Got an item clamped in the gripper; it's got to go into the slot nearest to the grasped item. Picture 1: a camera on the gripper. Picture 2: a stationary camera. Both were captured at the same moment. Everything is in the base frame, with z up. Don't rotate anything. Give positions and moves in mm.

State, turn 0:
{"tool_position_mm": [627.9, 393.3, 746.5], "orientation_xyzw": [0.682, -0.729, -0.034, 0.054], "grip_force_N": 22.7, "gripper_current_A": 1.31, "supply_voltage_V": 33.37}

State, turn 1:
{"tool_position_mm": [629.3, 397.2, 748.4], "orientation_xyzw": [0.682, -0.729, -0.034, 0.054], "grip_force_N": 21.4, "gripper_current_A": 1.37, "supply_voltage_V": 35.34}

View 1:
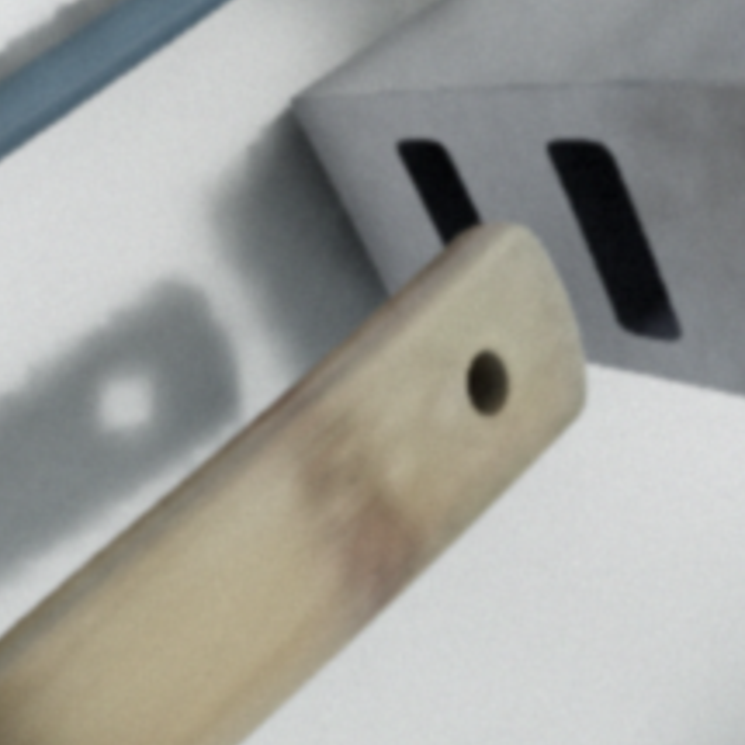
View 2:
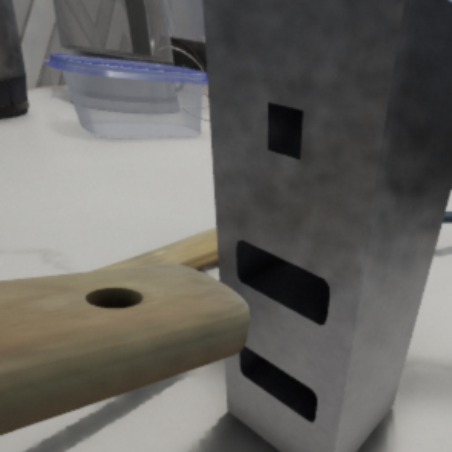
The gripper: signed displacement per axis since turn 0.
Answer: [1.4, 3.9, 1.9]
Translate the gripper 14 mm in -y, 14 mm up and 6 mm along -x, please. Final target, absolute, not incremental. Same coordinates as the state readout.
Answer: [623.3, 383.2, 762.4]
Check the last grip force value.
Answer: 21.4 N
